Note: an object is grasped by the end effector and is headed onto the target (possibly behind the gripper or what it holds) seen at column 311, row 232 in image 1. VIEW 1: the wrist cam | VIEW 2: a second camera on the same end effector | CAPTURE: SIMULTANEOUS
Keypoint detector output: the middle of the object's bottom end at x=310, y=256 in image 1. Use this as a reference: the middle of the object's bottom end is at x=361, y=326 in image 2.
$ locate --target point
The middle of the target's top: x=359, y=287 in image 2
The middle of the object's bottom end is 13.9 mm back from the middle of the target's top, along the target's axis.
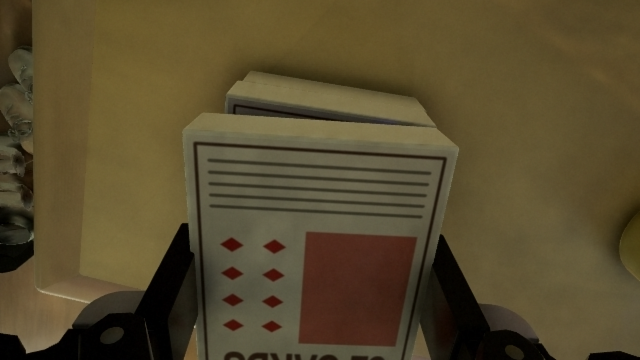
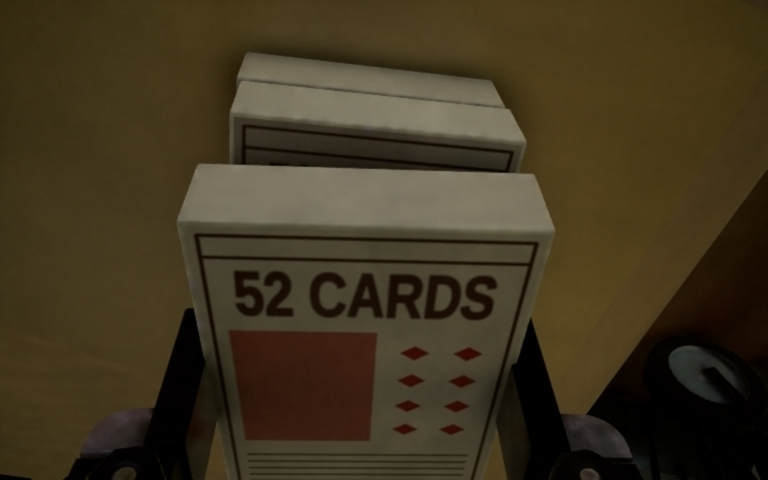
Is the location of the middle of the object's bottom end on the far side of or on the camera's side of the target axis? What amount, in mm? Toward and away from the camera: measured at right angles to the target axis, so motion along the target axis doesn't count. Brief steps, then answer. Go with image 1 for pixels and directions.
Image 1: leading end at x=310, y=256, target at x=311, y=232
Image 2: leading end at x=361, y=326, target at x=359, y=287
Let g be the gap along the axis, d the offset away from image 1's camera, and s the offset to the right in image 1
s ≈ -0.1 mm
In image 1 it looks 7.8 mm out along the axis: 0.58 g + 0.82 d = 7.8
In image 2 it looks 9.1 mm out along the axis: 0.64 g - 0.77 d - 0.01 s = 9.1
Solving: g = 13.9 mm, d = -0.3 mm
Answer: Camera's side, 0.3 mm
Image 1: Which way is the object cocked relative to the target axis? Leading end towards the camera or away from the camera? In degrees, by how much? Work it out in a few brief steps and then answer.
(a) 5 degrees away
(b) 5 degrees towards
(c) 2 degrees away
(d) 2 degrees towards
Leading end at x=310, y=256
10 mm back along its center line: x=310, y=276
If it were straight, that would be at x=310, y=278
The difference has a component of 2.1 px towards the camera
At about 2.59 px/mm, that's 2.1 / 2.59 = 0.8 mm
Its tail end leans asin(0.8 / 10) = 5° that way, so its leading end points away from the camera
Answer: a
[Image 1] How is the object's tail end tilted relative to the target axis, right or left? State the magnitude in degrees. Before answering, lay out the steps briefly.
Leading end at x=310, y=256
10 mm back along its center line: x=310, y=276
If it were straight, that would be at x=310, y=278
The difference has a component of 0.9 px right
At about 3.36 px/mm, that's 0.9 / 3.36 = 0.3 mm
Its tail end leans asin(0.3 / 10) = 2° that way, so its leading end points left
Answer: Right, 2 degrees
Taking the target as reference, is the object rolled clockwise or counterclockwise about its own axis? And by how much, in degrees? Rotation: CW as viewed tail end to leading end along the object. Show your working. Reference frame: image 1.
Across its leading end, its midline runs from x=208, y=252 to x=410, y=261
Matched to the target, that would run from x=208, y=244 to x=408, y=268
So it's rolled about 5° counterclockwise
Answer: Counterclockwise, 5 degrees
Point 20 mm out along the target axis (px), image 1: x=310, y=270
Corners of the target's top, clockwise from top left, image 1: x=223, y=92, x=439, y=125, x=374, y=331, x=214, y=313
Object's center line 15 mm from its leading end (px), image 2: x=361, y=376
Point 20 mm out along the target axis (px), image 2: x=361, y=343
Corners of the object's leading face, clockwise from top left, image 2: x=196, y=161, x=535, y=172, x=470, y=434, x=240, y=432
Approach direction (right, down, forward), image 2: [-0.05, -0.58, 0.81]
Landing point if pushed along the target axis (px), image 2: x=360, y=288
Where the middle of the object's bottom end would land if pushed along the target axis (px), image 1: x=311, y=231
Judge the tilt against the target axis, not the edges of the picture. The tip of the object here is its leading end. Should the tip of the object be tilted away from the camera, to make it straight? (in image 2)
Yes
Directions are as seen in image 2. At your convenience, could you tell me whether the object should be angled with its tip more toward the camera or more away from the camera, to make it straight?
Away
